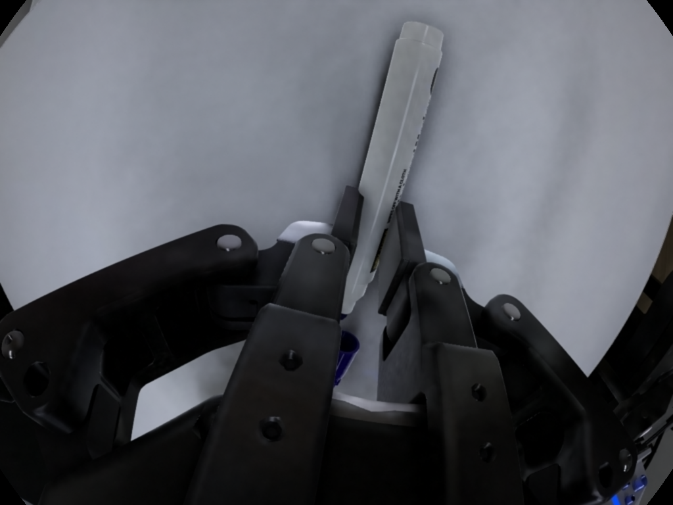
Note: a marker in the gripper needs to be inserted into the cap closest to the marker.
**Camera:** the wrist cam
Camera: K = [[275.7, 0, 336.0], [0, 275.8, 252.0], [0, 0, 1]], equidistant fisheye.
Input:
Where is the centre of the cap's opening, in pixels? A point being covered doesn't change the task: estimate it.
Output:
(344,341)

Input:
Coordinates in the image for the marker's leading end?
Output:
(341,319)

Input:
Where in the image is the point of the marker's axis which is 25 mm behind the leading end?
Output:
(353,279)

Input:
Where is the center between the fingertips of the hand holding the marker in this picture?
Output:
(371,218)

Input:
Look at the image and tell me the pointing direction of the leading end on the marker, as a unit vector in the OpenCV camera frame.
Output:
[-0.20, 0.82, 0.54]

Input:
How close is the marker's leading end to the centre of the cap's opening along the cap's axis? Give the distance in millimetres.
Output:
9.9 mm

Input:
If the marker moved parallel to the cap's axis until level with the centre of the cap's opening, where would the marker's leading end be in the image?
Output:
(335,333)

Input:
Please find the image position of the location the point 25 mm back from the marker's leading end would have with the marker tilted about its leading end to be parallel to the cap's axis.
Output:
(357,277)

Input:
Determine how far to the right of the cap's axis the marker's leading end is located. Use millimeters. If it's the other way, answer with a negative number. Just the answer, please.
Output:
-5.7

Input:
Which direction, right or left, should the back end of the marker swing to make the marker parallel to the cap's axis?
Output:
right

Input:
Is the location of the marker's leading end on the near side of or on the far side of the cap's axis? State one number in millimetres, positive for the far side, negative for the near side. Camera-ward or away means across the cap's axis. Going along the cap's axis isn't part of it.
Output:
+3.0

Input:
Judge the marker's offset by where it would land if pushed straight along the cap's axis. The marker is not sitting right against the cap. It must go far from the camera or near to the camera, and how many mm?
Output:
Near to the camera, by 3.0 mm.

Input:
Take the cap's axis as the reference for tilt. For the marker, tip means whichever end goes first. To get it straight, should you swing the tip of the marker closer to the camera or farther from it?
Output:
closer

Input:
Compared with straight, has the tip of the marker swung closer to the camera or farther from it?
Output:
farther
